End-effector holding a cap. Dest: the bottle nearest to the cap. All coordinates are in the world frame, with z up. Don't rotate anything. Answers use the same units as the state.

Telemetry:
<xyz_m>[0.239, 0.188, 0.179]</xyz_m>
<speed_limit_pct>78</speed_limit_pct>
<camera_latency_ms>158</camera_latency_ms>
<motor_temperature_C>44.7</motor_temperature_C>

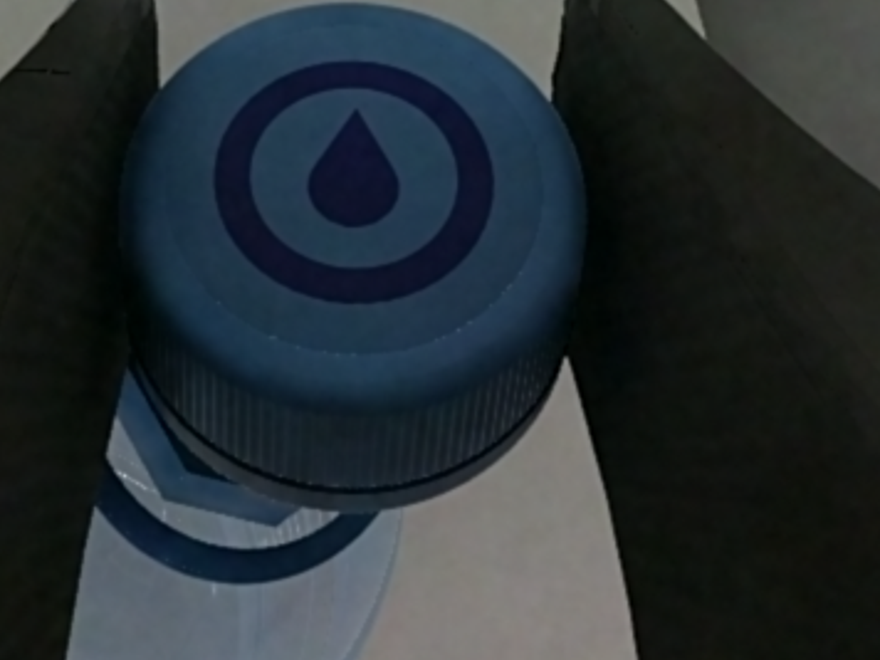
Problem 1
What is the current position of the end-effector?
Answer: [0.239, 0.188, 0.179]
